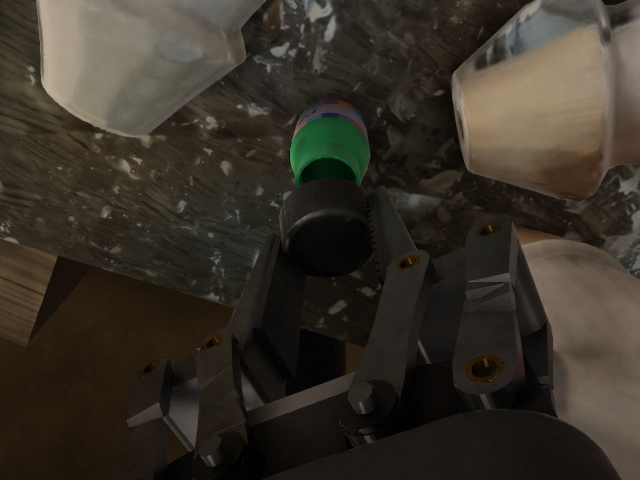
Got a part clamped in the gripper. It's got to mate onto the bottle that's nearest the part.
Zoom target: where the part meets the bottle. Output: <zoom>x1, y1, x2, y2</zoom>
<zoom>240, 80, 420, 260</zoom>
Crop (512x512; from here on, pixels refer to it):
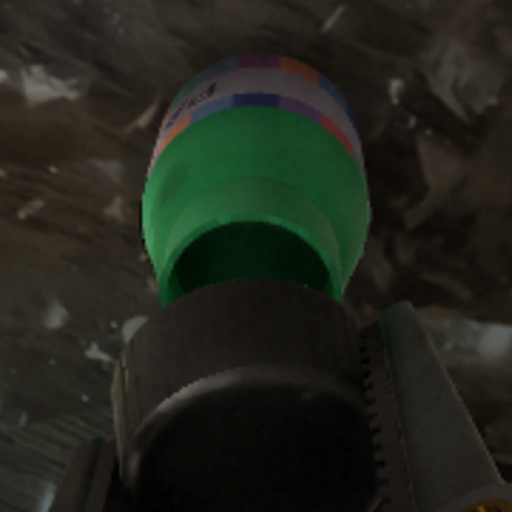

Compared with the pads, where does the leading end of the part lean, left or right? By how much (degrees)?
right, 1°

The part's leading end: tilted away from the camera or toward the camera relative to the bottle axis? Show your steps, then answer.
Leading end at (245, 383)
10 mm back along its center line: (254, 435)
If it were straight, that would be at (243, 417)
The difference has a component of 18.8 px away from the camera
At about 6.97 px/mm, that's 18.8 / 6.97 = 2.7 mm
Its tail end leans asin(2.7 / 10) = 16° that way, so its leading end points toward the camera
So: toward

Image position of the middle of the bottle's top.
(249, 301)

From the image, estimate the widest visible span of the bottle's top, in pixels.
185 px

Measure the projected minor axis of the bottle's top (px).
170 px

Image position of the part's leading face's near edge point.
(258, 276)

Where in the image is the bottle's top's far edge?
(244, 385)

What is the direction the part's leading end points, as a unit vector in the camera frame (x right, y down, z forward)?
[-0.11, -0.69, 0.71]

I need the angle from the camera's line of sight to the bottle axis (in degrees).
22°

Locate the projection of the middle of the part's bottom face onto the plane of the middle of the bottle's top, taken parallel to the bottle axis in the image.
(250, 300)
